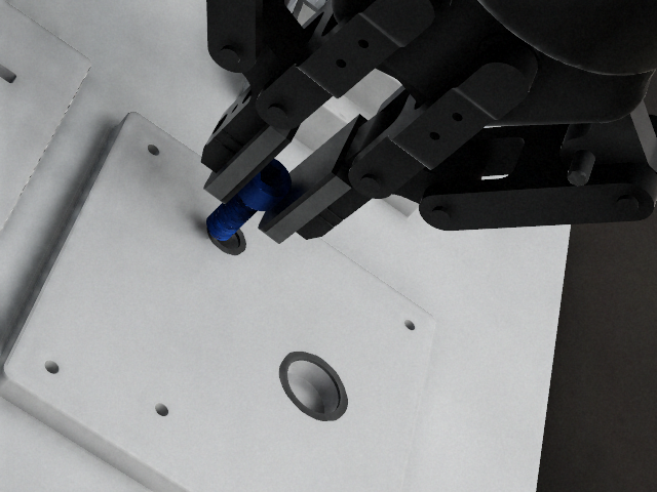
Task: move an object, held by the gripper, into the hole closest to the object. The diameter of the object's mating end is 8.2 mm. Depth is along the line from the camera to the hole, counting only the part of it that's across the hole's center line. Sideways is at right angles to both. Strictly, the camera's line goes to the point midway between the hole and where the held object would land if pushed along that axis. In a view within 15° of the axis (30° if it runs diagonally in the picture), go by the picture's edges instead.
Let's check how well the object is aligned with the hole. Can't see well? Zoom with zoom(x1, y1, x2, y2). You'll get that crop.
zoom(160, 110, 320, 270)
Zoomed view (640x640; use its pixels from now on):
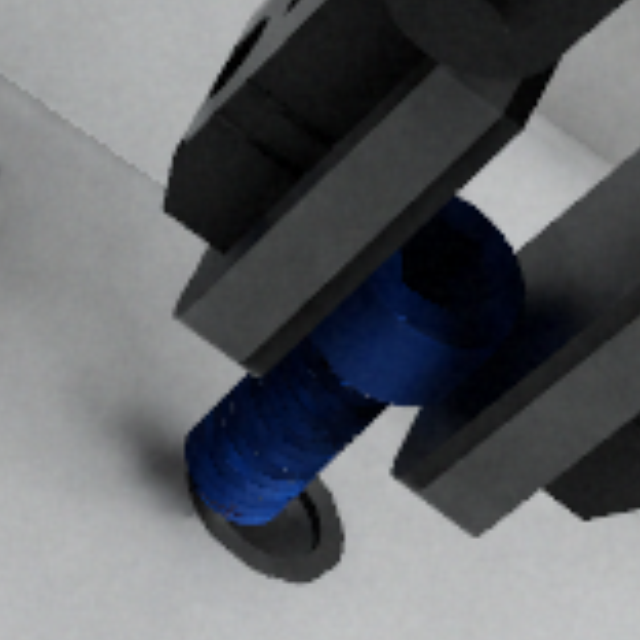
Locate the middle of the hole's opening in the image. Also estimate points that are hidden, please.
(267, 506)
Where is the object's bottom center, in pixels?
(232, 473)
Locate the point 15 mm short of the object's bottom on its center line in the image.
(344, 363)
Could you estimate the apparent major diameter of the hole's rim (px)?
128
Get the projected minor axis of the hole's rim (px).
79
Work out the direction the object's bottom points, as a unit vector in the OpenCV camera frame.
[-0.54, 0.48, 0.69]
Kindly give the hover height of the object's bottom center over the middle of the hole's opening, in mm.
4.2
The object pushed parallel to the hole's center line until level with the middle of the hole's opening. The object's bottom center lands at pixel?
(199, 508)
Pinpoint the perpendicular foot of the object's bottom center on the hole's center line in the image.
(300, 471)
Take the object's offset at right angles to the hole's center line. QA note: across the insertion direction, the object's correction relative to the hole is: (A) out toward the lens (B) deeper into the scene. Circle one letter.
B
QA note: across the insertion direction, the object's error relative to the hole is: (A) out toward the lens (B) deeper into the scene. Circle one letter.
A
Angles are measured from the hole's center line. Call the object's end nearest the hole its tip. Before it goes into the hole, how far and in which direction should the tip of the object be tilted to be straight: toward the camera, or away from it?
7.7° toward the camera
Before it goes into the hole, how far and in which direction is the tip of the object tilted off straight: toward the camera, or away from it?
7.7° away from the camera
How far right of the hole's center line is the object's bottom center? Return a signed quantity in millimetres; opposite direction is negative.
-3.3
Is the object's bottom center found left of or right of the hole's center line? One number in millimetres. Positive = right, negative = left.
-3.3
